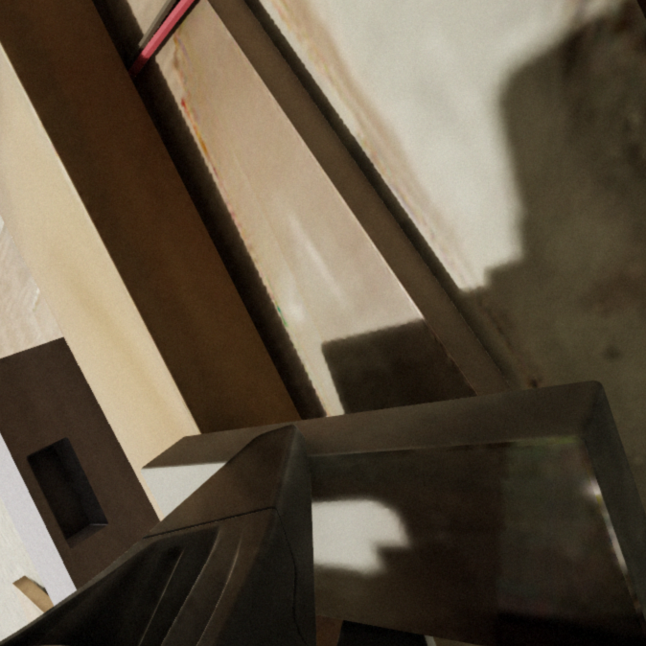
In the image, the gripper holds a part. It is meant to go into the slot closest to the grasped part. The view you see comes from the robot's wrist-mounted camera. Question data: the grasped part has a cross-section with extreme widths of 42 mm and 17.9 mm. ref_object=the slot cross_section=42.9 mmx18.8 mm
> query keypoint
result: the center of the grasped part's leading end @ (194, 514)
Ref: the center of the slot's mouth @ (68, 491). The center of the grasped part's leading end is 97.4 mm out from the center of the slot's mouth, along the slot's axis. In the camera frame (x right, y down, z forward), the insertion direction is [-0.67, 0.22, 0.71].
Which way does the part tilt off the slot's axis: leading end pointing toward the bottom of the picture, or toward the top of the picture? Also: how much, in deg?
1° up
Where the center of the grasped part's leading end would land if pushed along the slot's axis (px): (65, 515)
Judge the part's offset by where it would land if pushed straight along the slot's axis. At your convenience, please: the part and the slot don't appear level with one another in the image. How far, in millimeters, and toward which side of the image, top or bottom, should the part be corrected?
Toward the top, 9.7 mm
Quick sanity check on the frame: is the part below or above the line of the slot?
Below
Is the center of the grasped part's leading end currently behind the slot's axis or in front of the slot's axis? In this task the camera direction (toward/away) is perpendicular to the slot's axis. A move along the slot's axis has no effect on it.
In front
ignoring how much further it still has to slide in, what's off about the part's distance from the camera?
it's too close
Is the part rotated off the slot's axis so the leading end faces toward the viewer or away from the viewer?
Toward
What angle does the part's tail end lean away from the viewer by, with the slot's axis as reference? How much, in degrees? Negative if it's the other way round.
4
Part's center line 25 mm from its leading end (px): (252, 515)
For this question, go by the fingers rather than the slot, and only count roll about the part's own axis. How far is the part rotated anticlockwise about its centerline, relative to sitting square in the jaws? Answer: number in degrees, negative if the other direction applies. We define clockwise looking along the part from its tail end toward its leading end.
-16
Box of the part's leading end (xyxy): [137, 435, 243, 595]
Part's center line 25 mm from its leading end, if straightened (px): (247, 513)
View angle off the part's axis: 37°
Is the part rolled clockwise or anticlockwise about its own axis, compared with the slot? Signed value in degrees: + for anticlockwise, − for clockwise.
5
